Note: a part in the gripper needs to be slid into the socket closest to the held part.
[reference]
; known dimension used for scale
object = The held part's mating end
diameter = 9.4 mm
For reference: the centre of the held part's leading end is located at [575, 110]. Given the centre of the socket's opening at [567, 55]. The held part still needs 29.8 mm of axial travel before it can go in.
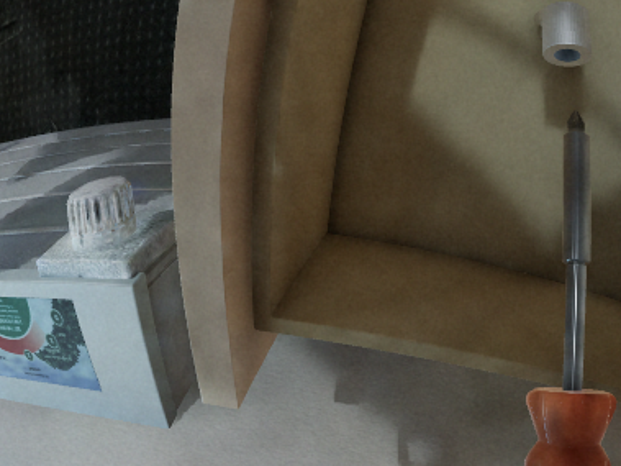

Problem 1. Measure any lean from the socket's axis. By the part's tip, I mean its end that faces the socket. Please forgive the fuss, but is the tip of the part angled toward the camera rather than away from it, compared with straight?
No
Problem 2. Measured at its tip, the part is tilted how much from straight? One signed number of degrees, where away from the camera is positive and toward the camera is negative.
+4°
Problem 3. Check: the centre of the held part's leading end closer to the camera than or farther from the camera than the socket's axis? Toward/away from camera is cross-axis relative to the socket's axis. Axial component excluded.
Closer
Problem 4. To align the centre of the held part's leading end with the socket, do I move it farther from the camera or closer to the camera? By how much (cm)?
Farther, 0.73 cm
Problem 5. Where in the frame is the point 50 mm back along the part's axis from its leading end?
[576, 237]
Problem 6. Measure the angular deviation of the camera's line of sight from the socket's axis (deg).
57°
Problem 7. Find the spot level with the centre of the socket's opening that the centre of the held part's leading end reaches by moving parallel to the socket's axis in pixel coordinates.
[572, 46]
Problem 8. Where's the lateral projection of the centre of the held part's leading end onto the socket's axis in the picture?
[569, 118]
